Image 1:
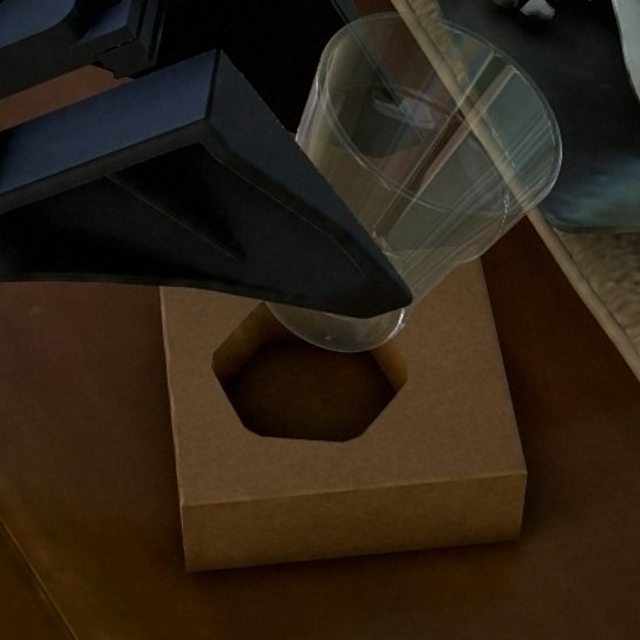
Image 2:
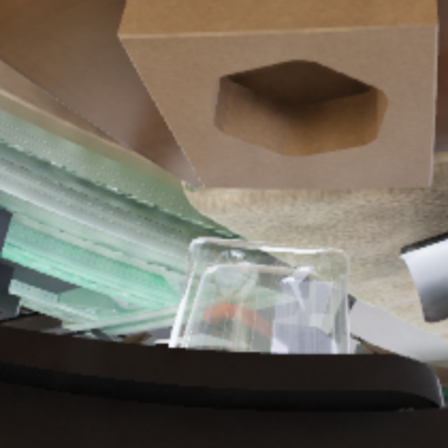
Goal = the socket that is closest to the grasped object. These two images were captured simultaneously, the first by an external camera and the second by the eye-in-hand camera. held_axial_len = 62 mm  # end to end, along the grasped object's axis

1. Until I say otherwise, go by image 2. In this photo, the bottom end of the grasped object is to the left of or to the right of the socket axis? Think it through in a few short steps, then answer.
Leading end at (270, 244), socket at (297, 113)
Gap along the axis ≈ 32.8 mm
Pushed straight in, it lands at (282, 121)
Its miss has a component of 14.4 px to the left
Scale that way ≈ 4.06 px/mm
Offset = 14.4 / 4.06 = 3.5 mm
Final answer: Left

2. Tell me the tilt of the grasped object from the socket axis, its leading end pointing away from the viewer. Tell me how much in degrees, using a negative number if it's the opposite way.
-22

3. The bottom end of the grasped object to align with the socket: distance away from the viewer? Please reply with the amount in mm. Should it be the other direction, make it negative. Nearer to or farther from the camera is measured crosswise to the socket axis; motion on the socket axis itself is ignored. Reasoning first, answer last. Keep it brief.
Image 2: leading end at (270, 244), socket at (297, 113)
Image 1: leading end at (328, 288), socket at (309, 367)
Let g be the gap along the axis, d the offset away from image 2's camera, and s the offset to the right in image 2
s ≈ -3.5 mm
In image 2 it looks 30.5 mm out along the axis: 0.86 g + 0.51 d + 0.01 s = 30.5
In image 1 it looks 4.2 mm across the axis (right is positive): 1.0 d + 0.08 s = 4.2
Solving: g = 32.8 mm, d = 4.5 mm
Final answer: -4.5
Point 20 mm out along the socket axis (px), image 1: (309, 312)
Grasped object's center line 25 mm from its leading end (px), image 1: (372, 221)
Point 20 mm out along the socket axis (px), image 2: (291, 187)
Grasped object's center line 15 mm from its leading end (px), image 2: (263, 309)
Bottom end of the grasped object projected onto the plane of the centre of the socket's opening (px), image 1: (327, 380)
